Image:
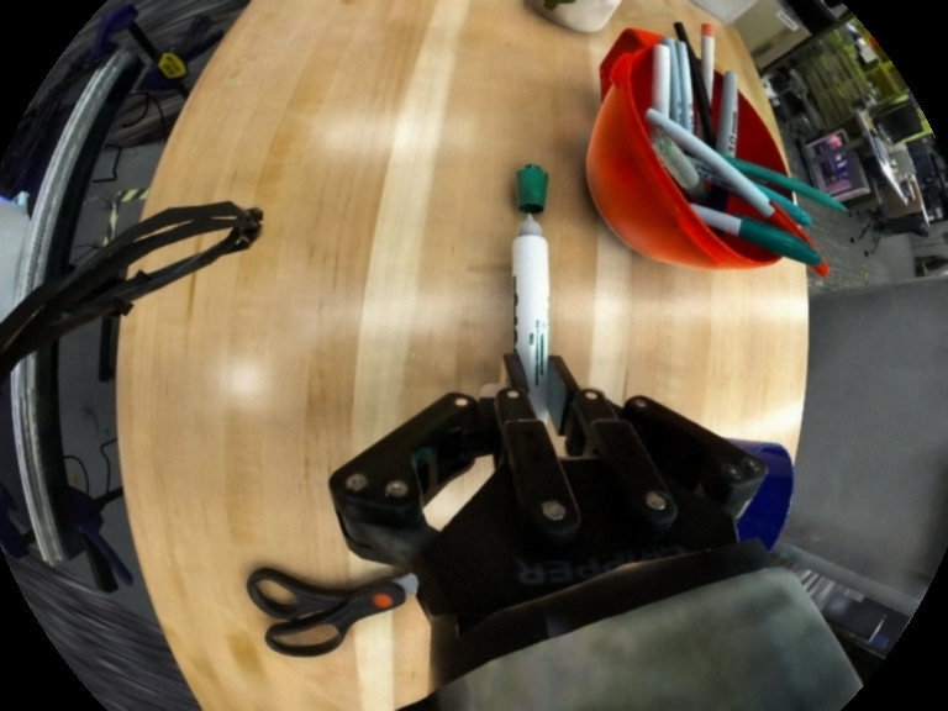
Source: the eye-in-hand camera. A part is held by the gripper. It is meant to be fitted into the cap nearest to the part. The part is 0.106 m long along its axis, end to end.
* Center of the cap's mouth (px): (531, 208)
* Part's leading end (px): (529, 214)
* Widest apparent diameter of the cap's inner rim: 25 px
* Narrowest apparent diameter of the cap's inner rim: 10 px
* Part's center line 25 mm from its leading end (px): (530, 259)
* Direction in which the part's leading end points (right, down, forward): [0.02, -1.00, 0.04]
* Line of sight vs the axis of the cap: 66°
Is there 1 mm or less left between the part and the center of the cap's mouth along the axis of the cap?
No
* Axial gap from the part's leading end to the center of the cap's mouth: 9.6 mm
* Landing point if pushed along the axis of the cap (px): (529, 197)
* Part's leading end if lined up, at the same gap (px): (530, 224)
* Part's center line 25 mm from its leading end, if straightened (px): (527, 259)
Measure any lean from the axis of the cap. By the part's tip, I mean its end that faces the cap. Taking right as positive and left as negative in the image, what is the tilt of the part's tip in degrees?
-3°
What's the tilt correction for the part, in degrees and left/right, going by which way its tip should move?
3° right
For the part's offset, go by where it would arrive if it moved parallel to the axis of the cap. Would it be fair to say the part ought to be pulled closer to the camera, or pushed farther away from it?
pushed
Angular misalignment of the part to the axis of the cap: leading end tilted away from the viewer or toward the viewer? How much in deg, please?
2° away
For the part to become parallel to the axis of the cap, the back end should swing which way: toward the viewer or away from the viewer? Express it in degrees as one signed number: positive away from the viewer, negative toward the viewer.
2
